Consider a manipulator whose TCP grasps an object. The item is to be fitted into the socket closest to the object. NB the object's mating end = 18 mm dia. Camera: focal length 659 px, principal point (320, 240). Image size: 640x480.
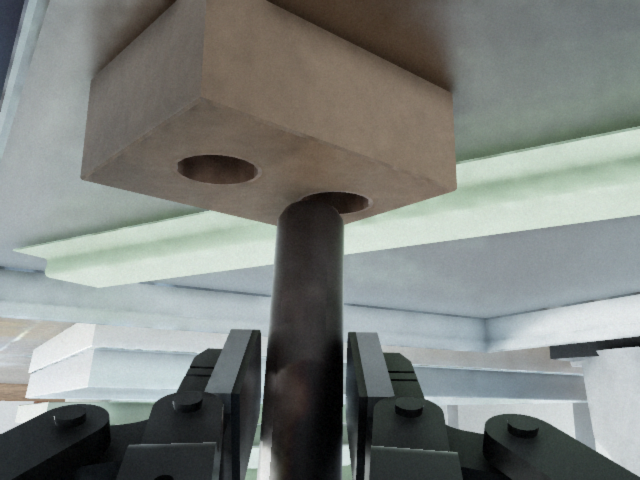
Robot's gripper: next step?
Swing the object's rear end 13° away from the camera, pivoting on its leading end. Shift the object 6 mm right. Then push it straight in.

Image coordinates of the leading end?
(310, 214)

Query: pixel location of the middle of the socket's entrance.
(334, 203)

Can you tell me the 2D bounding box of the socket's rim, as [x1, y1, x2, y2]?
[299, 192, 369, 213]

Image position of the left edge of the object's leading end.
(280, 214)

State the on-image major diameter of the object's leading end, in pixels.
61 px

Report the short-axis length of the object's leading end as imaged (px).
31 px

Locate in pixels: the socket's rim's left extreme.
(299, 203)

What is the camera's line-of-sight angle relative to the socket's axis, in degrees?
72°

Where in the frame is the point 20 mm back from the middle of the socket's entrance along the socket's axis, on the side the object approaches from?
(334, 276)

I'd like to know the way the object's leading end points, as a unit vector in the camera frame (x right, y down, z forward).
[0.03, -0.88, 0.47]

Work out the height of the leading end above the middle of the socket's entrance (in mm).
3 mm

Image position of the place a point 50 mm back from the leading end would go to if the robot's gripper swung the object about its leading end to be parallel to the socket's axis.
(308, 407)

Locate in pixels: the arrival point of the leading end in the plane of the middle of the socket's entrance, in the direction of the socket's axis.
(311, 202)
